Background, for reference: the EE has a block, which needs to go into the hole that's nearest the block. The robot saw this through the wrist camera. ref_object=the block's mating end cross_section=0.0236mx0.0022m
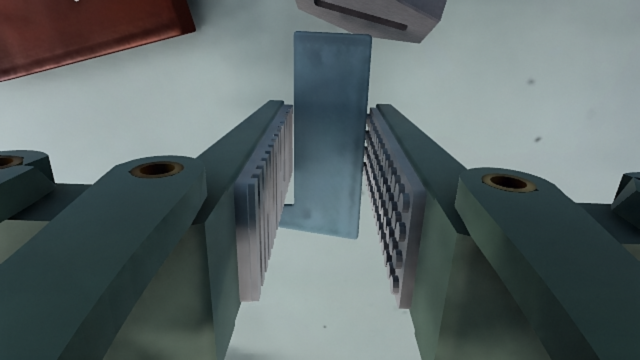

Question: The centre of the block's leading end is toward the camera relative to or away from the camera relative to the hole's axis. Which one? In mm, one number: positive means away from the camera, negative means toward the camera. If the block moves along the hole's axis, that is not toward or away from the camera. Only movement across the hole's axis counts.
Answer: 0
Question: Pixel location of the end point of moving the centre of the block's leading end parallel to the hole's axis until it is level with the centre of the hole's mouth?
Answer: (339, 8)
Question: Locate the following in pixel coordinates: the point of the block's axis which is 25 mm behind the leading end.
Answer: (326, 118)
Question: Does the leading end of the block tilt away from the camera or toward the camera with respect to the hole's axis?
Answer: Toward
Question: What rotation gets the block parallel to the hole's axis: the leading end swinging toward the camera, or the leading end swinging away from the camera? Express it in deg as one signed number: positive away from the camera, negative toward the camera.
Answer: +13
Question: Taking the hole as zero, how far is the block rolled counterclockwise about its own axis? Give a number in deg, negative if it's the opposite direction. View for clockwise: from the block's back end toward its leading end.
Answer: +8
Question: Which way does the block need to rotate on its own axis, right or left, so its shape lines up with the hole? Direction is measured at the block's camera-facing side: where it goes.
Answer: Right
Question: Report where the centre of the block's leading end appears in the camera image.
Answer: (332, 31)
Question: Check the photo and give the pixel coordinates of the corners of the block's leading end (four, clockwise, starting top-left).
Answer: (293, 28), (372, 34), (372, 34), (295, 29)
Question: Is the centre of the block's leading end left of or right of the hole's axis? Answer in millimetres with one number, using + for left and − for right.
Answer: +6
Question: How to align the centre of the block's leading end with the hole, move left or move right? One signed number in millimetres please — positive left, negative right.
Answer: -6
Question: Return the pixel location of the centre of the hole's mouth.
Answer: (360, 15)
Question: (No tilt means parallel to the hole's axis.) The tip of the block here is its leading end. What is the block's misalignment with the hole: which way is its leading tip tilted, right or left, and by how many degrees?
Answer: Left, 12 degrees
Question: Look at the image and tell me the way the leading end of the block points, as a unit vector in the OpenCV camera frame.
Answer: [0.07, -0.93, -0.36]
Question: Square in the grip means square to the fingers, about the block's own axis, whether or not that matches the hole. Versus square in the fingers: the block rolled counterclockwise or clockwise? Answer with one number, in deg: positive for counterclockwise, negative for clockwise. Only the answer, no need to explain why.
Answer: +12
